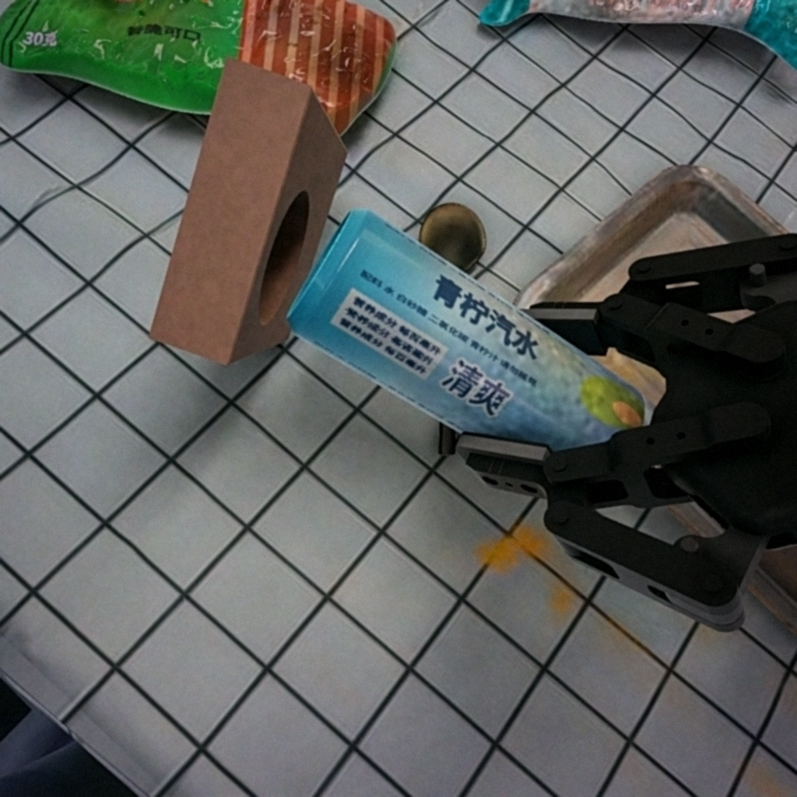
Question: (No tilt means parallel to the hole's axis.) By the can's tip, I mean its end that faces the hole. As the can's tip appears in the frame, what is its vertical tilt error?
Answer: Tip tilted up

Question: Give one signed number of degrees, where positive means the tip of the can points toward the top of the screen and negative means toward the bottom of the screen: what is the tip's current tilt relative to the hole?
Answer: 13

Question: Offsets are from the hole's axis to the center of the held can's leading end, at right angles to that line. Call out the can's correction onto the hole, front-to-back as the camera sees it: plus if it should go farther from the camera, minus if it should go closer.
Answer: +19 mm

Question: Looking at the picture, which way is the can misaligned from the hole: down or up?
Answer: Up

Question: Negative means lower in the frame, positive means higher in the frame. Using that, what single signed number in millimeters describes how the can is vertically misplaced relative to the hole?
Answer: +2 mm

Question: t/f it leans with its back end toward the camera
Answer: false

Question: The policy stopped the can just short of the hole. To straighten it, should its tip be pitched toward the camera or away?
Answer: Its tip should be pitched away from the camera.
